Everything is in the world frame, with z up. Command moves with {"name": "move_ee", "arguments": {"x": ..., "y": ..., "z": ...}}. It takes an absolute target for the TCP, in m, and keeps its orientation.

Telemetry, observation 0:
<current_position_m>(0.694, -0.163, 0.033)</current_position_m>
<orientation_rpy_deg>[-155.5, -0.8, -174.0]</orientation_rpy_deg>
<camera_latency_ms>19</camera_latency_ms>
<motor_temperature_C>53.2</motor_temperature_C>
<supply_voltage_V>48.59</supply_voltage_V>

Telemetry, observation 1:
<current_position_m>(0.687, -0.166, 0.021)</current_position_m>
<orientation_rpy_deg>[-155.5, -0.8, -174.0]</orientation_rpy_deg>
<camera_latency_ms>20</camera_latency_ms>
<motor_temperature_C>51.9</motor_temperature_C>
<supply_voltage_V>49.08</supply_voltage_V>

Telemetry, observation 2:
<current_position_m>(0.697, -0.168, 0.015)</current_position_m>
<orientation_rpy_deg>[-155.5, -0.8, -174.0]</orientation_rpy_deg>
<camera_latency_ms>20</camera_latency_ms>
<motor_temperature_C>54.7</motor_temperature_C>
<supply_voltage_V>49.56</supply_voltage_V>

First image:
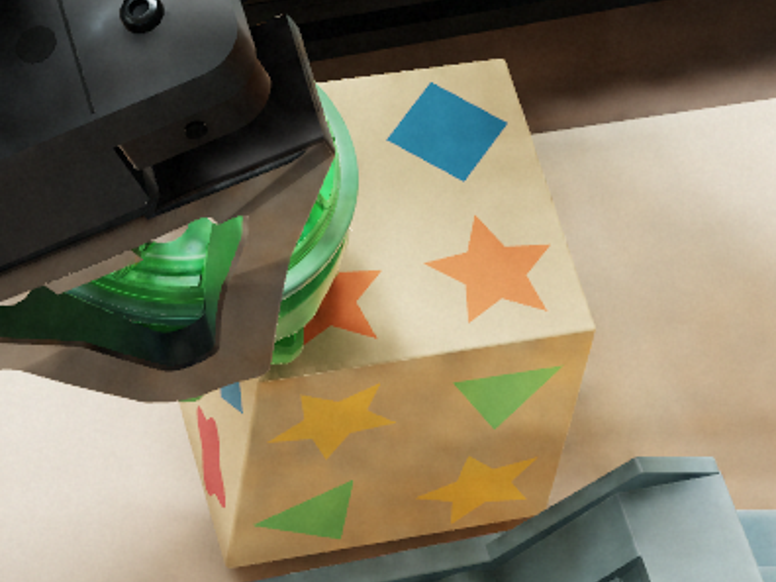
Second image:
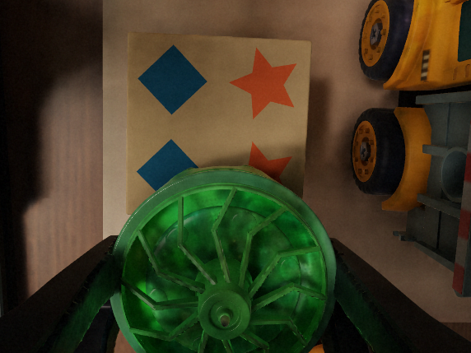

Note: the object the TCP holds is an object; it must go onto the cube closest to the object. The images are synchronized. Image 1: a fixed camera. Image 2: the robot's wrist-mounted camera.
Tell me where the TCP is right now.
(0.697, -0.168, 0.015)
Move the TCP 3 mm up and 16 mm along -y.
{"name": "move_ee", "arguments": {"x": 0.697, "y": -0.184, "z": 0.018}}
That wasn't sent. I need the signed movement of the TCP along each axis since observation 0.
(0.003, -0.005, -0.018)
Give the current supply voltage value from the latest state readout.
49.56 V
